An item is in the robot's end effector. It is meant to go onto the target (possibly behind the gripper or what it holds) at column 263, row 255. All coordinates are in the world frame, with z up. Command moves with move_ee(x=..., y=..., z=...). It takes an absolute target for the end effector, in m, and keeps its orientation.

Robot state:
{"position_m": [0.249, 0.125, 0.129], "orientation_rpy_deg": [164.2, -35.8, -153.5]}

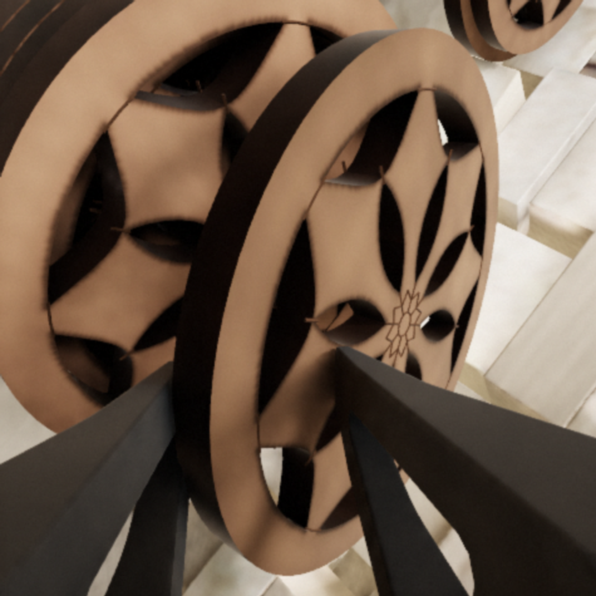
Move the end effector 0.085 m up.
move_ee(x=0.249, y=0.125, z=0.214)
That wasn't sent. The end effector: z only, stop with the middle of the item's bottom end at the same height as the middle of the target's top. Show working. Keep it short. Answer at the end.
Now at [0.249, 0.125, 0.129]
Move by [0.000, 0.000, -0.030]
x: 0.249 + 0.000 = 0.249
y: 0.125 + 0.000 = 0.125
z: 0.129 - 0.030 = 0.099
Answer: move_ee(x=0.249, y=0.125, z=0.099)
